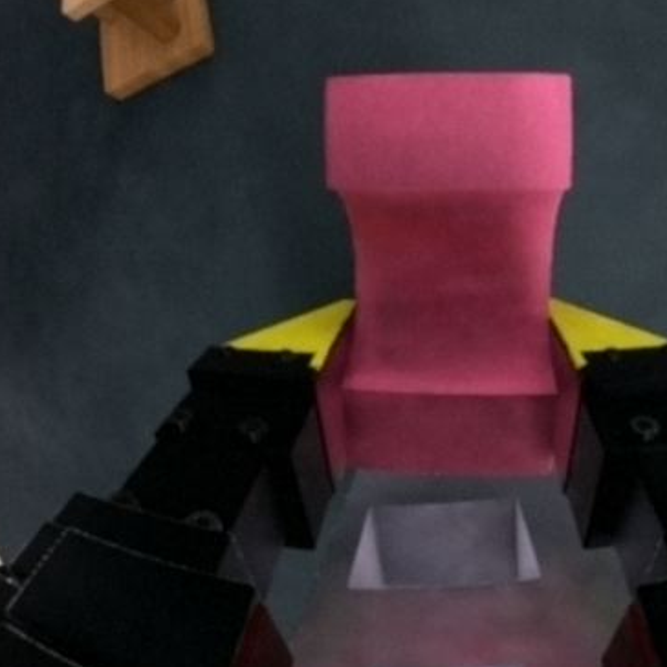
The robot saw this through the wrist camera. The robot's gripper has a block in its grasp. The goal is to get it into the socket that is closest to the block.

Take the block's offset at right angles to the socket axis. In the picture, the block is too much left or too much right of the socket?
Too much right

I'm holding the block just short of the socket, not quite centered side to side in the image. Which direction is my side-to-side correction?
Leftward.

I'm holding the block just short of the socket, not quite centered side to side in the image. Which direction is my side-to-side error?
Rightward.

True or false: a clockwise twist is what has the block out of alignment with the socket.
True

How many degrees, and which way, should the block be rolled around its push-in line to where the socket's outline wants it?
4° counterclockwise.

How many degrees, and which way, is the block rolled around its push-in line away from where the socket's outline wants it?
4° clockwise.

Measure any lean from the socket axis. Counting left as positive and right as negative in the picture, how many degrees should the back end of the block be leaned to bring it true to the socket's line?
4°

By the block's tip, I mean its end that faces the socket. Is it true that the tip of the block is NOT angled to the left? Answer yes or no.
no

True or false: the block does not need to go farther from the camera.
False

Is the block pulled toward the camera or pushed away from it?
pulled

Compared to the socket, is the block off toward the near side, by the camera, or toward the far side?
Toward the near side, 3 mm.

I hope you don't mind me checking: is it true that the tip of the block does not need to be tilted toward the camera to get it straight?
No

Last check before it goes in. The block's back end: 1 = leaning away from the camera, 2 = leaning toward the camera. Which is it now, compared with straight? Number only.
2

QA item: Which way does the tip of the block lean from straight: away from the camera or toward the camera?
The tip leans 11° away from the camera.

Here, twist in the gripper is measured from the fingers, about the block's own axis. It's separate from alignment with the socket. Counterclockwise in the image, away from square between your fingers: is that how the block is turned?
No

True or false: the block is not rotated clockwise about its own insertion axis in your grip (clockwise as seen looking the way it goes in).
False
